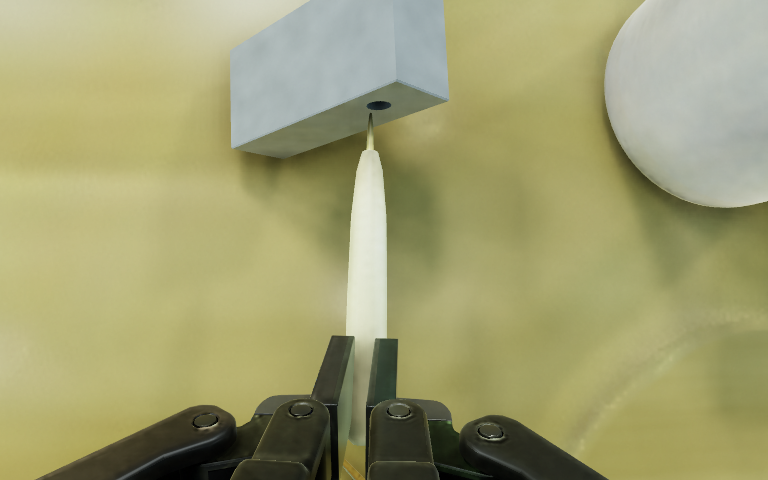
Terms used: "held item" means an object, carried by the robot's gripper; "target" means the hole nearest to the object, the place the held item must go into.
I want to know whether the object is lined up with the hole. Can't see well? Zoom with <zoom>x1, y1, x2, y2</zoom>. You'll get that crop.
<zoom>330, 80, 460, 210</zoom>
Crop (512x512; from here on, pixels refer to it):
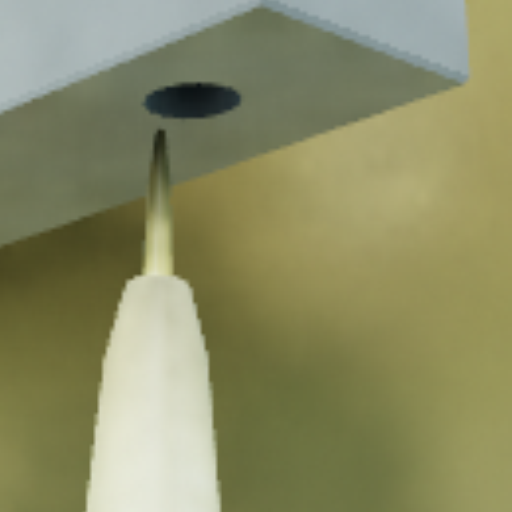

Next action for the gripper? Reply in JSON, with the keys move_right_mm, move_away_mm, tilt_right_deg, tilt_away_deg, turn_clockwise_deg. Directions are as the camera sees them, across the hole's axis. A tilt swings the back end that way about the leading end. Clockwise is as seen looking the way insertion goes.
{"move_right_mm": 2.8, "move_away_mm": -3.5, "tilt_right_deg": 3, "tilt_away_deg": 10, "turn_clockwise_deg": 0}

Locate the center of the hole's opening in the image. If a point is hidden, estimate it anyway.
(192, 101)

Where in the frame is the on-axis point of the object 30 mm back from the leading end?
(153, 462)

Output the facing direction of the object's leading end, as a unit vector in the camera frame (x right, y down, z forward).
[0.01, -0.96, 0.30]

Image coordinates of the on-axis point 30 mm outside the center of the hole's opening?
(208, 455)

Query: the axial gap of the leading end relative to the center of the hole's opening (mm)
1.3 mm

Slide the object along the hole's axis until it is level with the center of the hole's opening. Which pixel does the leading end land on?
(159, 117)

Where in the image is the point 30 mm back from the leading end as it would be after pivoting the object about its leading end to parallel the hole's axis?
(175, 480)

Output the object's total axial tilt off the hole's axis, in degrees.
10.6°
